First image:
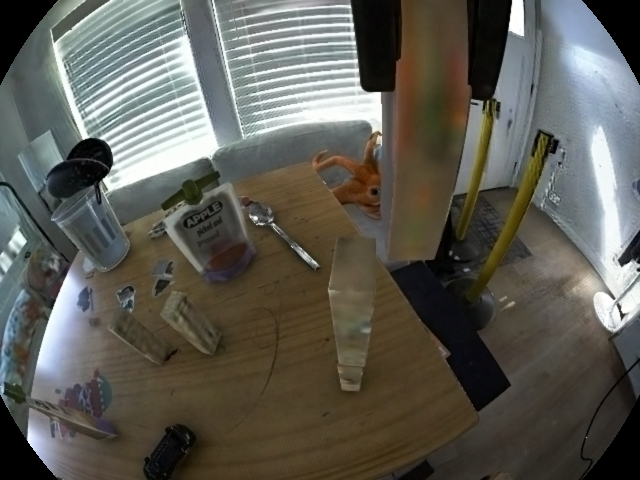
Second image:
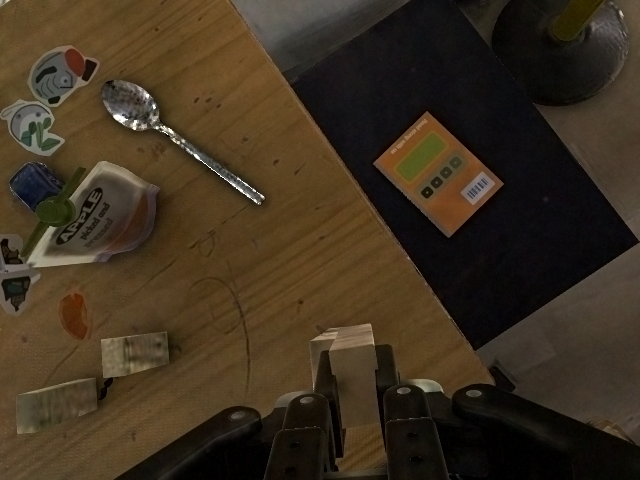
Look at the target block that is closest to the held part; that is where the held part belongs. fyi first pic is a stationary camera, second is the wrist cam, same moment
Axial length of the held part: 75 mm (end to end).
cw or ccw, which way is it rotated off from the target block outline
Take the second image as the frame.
ccw
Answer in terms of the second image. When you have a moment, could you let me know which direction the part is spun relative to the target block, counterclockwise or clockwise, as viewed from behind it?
Counterclockwise
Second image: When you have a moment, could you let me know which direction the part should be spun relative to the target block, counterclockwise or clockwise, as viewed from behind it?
Clockwise
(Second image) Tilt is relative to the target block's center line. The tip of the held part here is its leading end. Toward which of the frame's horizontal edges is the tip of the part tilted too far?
Toward the top edge
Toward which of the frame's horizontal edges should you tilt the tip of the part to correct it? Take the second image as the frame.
Toward the bottom edge
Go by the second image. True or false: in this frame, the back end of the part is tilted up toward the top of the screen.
False
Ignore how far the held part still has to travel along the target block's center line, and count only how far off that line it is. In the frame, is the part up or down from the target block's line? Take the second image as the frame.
It's up from the line in the frame.
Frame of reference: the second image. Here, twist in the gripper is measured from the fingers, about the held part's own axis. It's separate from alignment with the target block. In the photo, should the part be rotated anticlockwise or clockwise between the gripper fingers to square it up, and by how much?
It should be rotated 3° clockwise between the fingers.
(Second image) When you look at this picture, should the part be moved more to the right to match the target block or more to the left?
left
